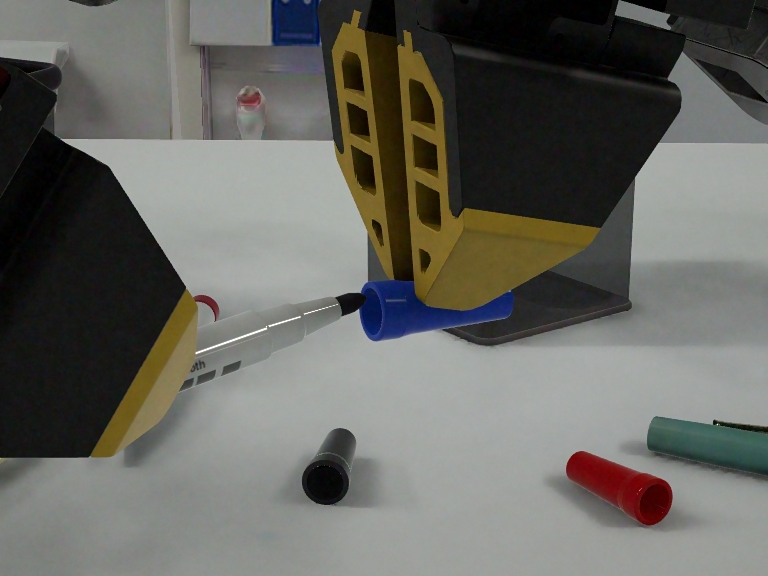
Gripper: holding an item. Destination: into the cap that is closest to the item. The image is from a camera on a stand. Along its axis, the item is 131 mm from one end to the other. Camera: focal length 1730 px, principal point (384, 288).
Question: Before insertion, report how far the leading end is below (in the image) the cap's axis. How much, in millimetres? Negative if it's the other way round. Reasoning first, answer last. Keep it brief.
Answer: Leading end at (365, 297), cap at (371, 311)
Gap along the axis ≈ 2.7 mm
Pushed straight in, it lands at (376, 296)
Its miss has a component of 14.6 px up in the image
Scale that way ≈ 4.39 px/mm
Offset = 14.6 / 4.39 = 3.3 mm
Answer: -3.3
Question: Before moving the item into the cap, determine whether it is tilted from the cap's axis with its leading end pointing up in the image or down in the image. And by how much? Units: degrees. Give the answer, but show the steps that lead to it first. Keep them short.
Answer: Leading end at (365, 297)
30 mm back along its center line: (254, 336)
If it were straight, that would be at (241, 309)
The difference has a component of 27.7 px down in the image
At about 4.59 px/mm, that's 27.7 / 4.59 = 6.0 mm
Its back end leans asin(6.0 / 30) = 12° that way, so its leading end points up in the image
Answer: 12° up
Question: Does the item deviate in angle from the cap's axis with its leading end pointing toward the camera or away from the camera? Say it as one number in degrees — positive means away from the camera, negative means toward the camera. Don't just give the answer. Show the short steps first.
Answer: If it were straight, the item would be seen about 65° from end-on
It's seen about 58° from end-on
Its back end leans 65 - 58 = 7° toward the camera, so its leading end points away from the camera
Answer: 7
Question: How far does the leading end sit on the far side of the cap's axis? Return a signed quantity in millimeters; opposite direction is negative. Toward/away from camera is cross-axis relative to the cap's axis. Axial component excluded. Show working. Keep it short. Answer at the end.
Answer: Leading end at (365, 297), cap at (371, 311)
Gap along the axis ≈ 2.7 mm
Pushed straight in, it lands at (376, 296)
Its miss has a component of 6.4 px toward the camera
Scale that way ≈ 1.88 px/mm
Offset = 6.4 / 1.88 = 3.4 mm
Answer: -3.4
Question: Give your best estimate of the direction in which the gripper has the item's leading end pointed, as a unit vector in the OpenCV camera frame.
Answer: [0.79, -0.28, 0.54]
